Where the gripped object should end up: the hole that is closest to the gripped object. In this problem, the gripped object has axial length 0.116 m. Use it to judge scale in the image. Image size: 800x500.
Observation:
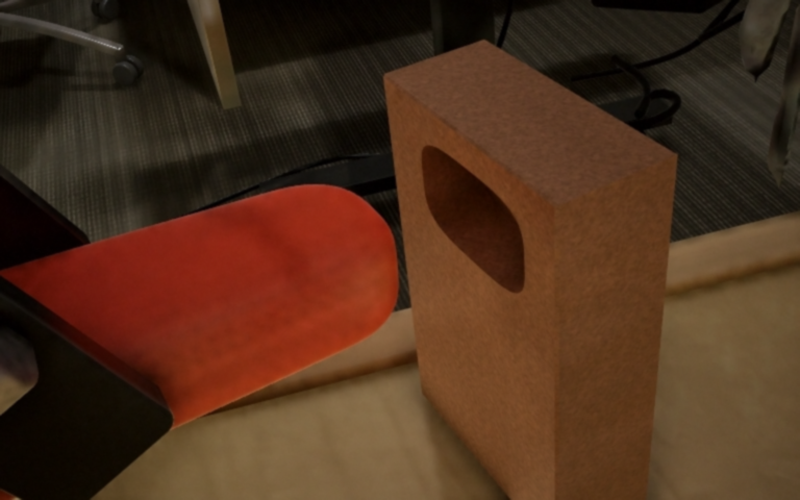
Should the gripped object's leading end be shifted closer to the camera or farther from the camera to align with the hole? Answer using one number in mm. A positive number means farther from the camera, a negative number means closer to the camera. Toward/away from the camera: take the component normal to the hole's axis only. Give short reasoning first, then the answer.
Leading end at (382, 239), hole at (470, 217)
Gap along the axis ≈ 18.3 mm
Pushed straight in, it lands at (468, 204)
Its miss has a component of 3.3 px closer to the camera
Scale that way ≈ 2.2 px/mm
Offset = 3.3 / 2.2 = 1.5 mm
=> 1.5
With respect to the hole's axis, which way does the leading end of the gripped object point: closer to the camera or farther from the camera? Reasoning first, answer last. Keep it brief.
If it were straight, the gripped object would be seen about 71° from end-on
It's seen about 70° from end-on
Its tail end leans 71 - 70 = 1° closer to the camera, so its leading end points farther from the camera
=> Farther
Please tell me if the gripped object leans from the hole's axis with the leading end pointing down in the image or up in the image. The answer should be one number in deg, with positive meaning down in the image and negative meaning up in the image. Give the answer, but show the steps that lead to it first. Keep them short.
Leading end at (382, 239)
30 mm back along its center line: (226, 295)
If it were straight, that would be at (228, 303)
The difference has a component of 7.4 px up in the image
At about 5.89 px/mm, that's 7.4 / 5.89 = 1.3 mm
Its tail end leans asin(1.3 / 30) = 2° that way, so its leading end points down in the image
=> 2
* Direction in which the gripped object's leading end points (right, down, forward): [0.88, -0.32, 0.36]
